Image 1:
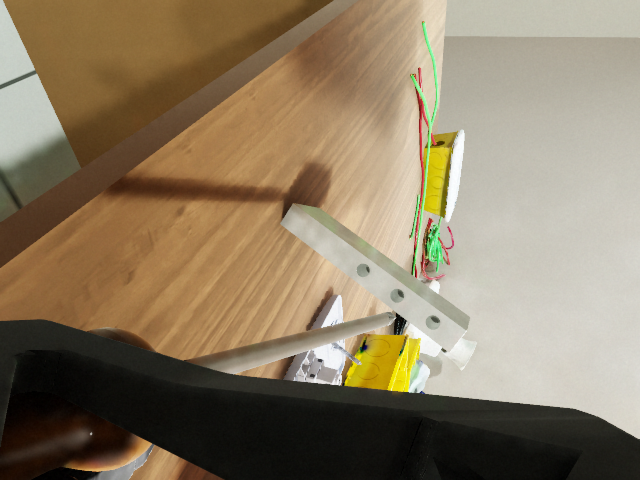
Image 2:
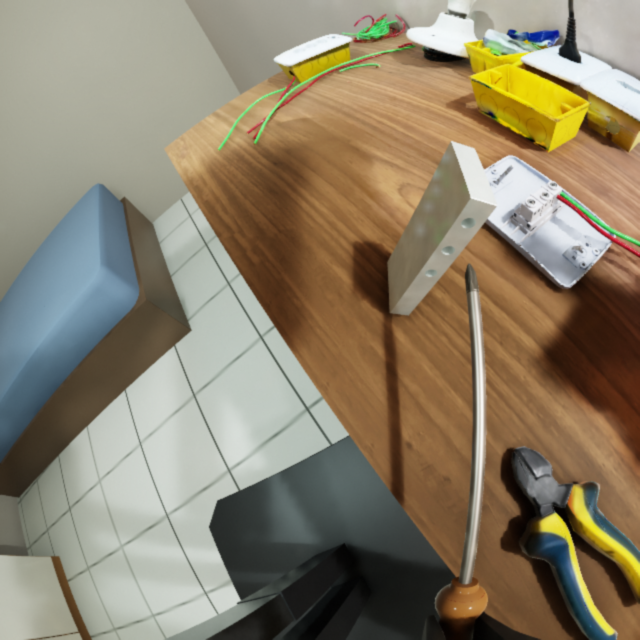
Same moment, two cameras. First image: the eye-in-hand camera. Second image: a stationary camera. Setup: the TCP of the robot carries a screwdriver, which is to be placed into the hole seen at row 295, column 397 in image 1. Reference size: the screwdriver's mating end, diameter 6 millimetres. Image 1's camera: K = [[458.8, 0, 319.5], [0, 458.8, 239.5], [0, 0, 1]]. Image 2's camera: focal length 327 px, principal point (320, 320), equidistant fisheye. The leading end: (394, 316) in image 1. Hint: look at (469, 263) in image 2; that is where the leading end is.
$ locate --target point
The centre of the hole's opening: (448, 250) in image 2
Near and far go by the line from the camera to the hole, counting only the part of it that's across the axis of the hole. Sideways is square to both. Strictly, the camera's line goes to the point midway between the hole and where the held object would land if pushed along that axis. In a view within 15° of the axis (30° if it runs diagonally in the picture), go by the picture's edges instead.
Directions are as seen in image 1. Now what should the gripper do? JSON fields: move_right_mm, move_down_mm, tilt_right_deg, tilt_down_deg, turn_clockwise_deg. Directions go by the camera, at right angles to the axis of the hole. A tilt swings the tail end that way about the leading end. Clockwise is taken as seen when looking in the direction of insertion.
{"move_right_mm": -0.6, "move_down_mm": -8.8, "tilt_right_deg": 8, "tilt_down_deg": 3, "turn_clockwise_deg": 0}

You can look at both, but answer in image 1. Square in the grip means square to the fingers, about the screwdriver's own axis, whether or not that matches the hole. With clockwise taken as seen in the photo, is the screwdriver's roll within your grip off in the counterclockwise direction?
No
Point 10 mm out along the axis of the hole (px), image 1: (393, 298)
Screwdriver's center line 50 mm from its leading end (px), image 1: (351, 328)
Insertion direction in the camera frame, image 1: [0.35, 0.00, 0.94]
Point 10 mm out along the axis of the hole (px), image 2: (451, 267)
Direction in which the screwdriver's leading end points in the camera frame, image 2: [0.05, -0.96, 0.29]
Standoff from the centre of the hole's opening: 10.2 mm
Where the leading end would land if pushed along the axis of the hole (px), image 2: (465, 246)
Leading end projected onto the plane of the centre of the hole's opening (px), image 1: (398, 313)

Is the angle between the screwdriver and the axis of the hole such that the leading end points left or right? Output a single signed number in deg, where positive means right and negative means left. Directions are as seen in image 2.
3.3

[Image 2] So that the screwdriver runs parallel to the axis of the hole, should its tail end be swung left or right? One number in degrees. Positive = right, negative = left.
3.3

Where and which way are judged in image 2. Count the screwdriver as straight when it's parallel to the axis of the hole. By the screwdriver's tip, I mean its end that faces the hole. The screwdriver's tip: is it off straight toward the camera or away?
Toward, by 7.7°.

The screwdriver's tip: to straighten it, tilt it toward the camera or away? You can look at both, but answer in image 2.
Away, by 7.7°.
